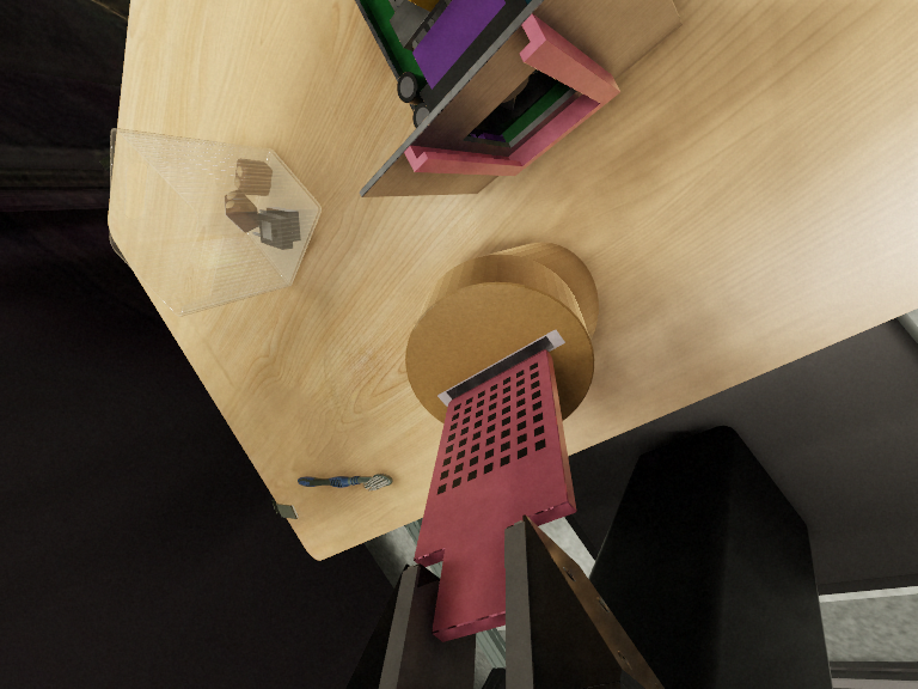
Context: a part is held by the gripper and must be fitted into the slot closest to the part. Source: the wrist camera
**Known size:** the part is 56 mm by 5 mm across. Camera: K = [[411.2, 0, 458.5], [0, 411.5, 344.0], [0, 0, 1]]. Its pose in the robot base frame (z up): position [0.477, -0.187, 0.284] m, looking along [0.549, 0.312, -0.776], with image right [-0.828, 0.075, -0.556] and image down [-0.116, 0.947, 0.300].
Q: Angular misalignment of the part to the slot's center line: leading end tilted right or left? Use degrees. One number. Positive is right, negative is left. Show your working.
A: Leading end at [497, 378]
50 mm back along its center line: [493, 452]
If it were straight, that would be at [495, 454]
The difference has a component of 1.6 px left
At about 2.68 px/mm, that's 1.6 / 2.68 = 0.6 mm
Its tail end leans asin(0.6 / 50) = 1° that way, so its leading end points right
=> 1

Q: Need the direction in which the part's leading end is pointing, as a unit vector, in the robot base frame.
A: [0.44, -0.18, -0.88]

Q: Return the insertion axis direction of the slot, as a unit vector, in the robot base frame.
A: [0.44, -0.20, -0.87]

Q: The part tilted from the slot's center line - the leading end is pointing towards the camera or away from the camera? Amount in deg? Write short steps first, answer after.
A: Leading end at [497, 378]
50 mm back along its center line: [493, 452]
If it were straight, that would be at [495, 454]
The difference has a component of 1.8 px towards the camera
At about 1.96 px/mm, that's 1.8 / 1.96 = 0.9 mm
Its tail end leans asin(0.9 / 50) = 1° that way, so its leading end points away from the camera
=> away, 1°

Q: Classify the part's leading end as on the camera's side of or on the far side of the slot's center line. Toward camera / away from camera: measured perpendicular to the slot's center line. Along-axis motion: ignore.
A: far side
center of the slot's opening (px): [497, 370]
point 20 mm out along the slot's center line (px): [496, 396]
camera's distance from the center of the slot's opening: 19.9 cm
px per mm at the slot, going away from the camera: 1.7
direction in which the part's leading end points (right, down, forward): [0.11, -0.48, 0.87]
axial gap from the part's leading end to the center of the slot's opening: 2.4 mm
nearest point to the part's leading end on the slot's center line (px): [497, 373]
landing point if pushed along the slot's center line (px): [498, 375]
